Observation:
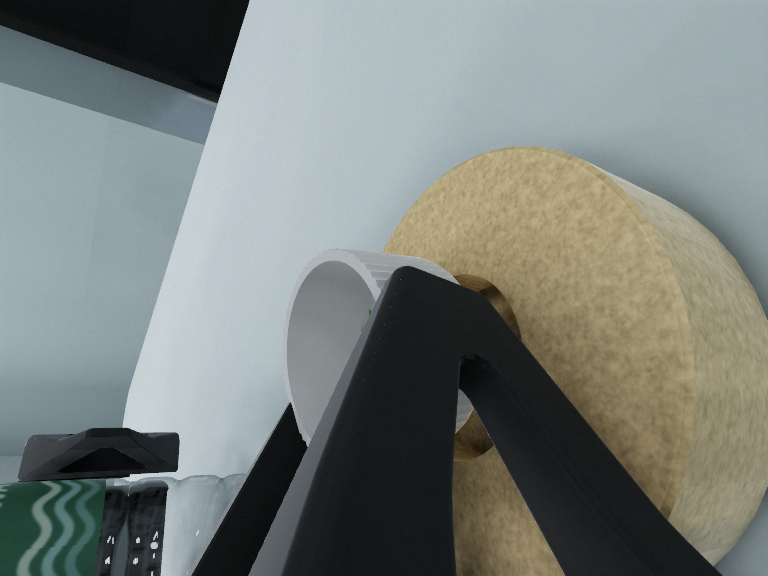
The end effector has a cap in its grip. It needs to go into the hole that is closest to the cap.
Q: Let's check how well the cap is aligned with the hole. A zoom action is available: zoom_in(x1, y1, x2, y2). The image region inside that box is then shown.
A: zoom_in(240, 190, 600, 550)
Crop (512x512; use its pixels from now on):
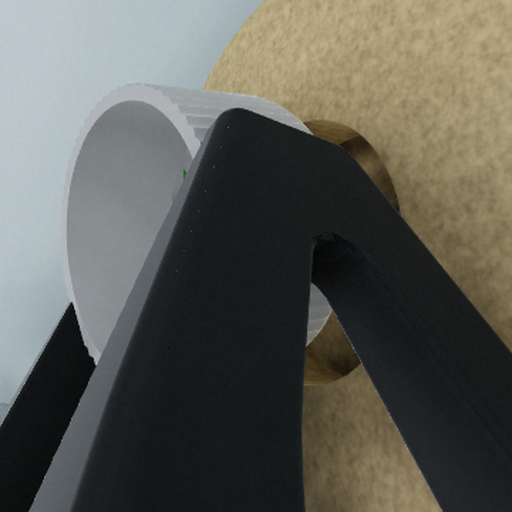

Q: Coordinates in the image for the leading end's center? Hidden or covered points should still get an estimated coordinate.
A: [251, 227]

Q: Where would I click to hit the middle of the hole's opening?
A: [302, 247]

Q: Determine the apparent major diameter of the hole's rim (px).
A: 266

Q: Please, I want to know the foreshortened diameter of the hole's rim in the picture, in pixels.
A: 172

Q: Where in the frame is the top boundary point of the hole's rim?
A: [313, 119]

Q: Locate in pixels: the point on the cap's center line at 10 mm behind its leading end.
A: [181, 232]

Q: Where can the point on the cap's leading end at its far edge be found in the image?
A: [176, 222]

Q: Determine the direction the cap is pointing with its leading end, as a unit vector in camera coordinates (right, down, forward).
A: [0.80, 0.03, 0.60]

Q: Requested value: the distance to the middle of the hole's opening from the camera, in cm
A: 8.3 cm

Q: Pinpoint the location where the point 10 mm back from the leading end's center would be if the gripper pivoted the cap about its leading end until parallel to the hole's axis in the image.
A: [177, 219]

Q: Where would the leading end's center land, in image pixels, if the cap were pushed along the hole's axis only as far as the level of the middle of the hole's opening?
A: [304, 234]

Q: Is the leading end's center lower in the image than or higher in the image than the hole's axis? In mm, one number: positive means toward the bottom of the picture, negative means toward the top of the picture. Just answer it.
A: -1.6

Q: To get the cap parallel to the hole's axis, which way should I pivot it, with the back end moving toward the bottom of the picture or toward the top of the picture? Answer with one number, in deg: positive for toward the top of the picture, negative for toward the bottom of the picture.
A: 8

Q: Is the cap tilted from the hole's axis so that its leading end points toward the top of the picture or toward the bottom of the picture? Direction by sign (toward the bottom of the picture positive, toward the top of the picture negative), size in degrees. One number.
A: -8

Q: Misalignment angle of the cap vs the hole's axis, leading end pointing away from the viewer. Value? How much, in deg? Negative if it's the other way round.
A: 6
